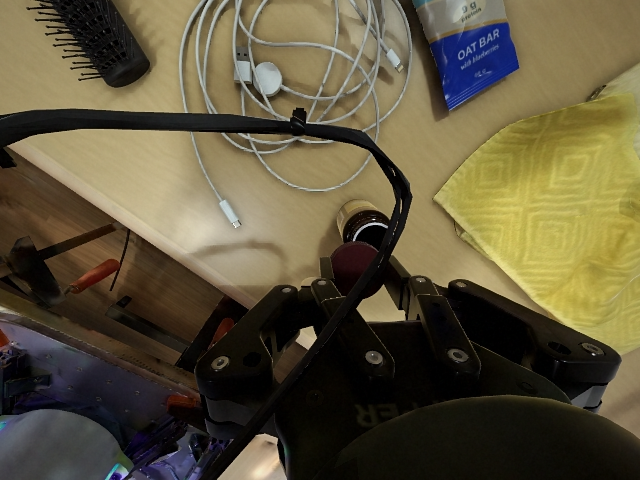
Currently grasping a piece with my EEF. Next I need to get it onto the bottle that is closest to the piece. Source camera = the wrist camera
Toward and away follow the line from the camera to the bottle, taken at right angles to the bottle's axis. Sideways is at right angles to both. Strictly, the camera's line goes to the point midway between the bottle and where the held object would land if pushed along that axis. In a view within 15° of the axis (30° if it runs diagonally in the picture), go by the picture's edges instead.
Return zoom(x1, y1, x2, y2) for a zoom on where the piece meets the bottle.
zoom(280, 180, 440, 340)
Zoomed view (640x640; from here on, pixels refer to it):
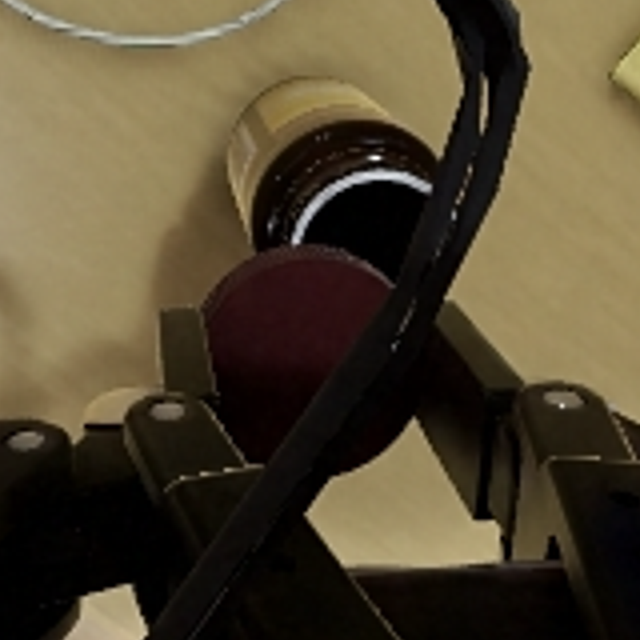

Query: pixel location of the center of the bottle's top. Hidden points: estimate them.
[375, 254]

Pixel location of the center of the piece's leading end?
[301, 353]

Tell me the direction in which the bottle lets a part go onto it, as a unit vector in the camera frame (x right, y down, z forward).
[-0.02, -0.33, 0.95]

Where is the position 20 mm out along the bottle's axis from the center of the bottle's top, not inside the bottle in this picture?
[400, 291]

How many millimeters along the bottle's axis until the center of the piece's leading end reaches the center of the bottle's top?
24.9 mm

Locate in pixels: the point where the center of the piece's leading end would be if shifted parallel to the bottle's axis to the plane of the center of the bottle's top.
[282, 301]

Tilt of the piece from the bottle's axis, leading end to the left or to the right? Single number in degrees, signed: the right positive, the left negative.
-4

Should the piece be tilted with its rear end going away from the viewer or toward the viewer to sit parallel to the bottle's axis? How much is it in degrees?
6 degrees away
